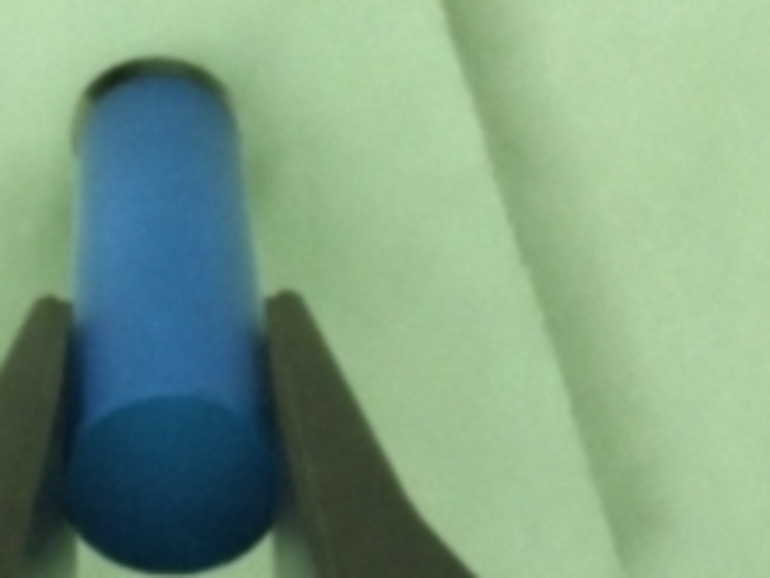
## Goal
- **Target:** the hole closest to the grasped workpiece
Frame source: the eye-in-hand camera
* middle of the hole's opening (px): (156, 132)
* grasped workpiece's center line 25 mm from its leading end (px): (165, 287)
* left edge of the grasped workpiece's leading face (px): (78, 147)
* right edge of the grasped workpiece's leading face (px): (241, 144)
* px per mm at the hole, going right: 10.1
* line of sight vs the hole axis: 32.4 degrees
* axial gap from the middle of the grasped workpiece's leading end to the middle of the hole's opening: 1.9 mm
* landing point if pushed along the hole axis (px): (159, 135)
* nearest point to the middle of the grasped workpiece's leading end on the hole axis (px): (156, 143)
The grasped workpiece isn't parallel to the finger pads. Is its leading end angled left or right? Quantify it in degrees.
1.3 degrees left
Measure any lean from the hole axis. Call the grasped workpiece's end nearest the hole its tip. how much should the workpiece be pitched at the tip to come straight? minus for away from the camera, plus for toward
+5.1°
